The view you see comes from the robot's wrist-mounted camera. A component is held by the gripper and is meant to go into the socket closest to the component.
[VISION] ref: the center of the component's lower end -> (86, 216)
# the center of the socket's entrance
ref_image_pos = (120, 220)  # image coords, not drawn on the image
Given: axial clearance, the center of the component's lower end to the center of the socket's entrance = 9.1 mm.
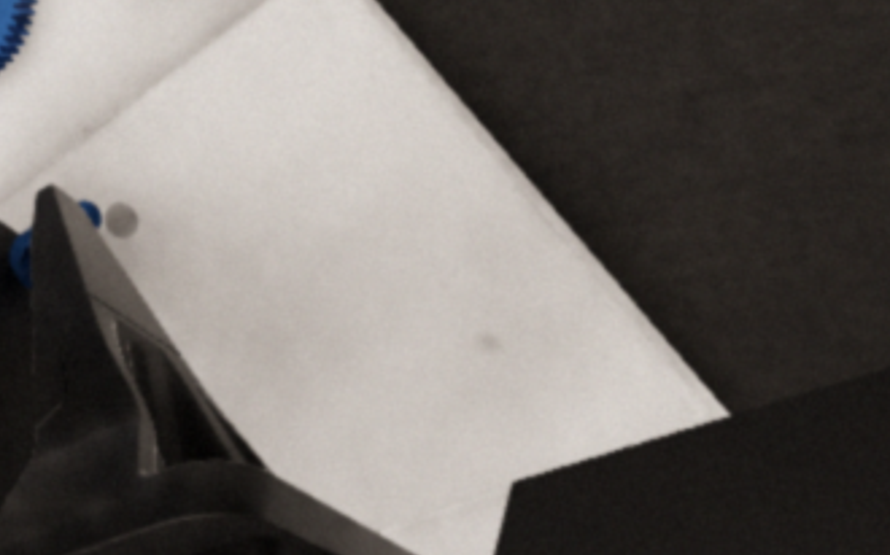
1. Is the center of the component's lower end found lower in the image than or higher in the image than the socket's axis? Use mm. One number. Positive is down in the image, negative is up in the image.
-2.9
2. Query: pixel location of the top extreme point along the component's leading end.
(86, 199)
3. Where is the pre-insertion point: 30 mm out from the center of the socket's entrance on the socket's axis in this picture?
(69, 261)
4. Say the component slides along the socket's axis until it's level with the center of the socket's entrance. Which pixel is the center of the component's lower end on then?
(100, 206)
